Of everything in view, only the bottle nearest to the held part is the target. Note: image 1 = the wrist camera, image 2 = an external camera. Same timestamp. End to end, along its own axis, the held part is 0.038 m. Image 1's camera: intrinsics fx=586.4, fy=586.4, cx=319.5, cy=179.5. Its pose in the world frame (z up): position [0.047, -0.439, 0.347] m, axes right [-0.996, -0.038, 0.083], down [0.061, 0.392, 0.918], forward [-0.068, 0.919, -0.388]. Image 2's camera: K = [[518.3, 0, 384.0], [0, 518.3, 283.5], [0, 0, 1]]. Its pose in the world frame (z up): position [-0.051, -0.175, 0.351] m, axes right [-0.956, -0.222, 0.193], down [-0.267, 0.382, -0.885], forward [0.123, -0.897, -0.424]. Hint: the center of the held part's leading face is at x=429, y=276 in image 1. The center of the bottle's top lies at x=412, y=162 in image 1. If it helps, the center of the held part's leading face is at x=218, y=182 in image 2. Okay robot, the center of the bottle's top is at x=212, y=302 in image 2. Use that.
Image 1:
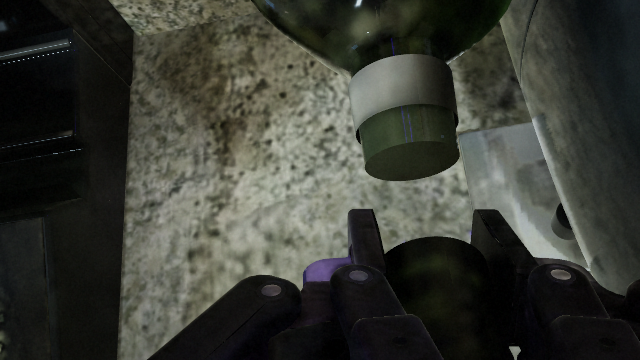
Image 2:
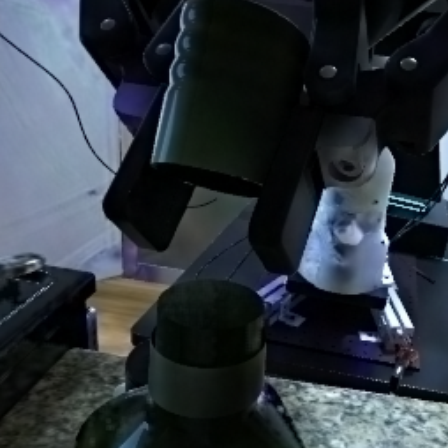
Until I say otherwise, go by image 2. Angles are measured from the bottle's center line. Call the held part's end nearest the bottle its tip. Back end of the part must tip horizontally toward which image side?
Left
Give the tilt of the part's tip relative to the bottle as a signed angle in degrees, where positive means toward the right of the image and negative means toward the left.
-7°
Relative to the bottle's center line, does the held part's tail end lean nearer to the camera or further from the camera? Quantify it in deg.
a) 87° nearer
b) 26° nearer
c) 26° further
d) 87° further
c
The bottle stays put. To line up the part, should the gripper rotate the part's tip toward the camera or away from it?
Rotate the tip 26° away from the camera.
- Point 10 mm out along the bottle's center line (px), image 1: x=417, y=194
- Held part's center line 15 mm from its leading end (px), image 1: x=438, y=323
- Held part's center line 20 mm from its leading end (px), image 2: x=234, y=101
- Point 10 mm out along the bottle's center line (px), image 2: x=214, y=269
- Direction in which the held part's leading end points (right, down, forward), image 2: [-0.19, 0.98, -0.03]
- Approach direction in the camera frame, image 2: [-0.19, 0.88, 0.42]
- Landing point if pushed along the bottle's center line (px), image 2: x=211, y=302
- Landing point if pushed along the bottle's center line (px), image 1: x=411, y=163
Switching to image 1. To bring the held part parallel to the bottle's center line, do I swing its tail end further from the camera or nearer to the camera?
Further
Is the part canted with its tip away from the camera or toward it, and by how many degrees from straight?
Tip away from the camera, 27°
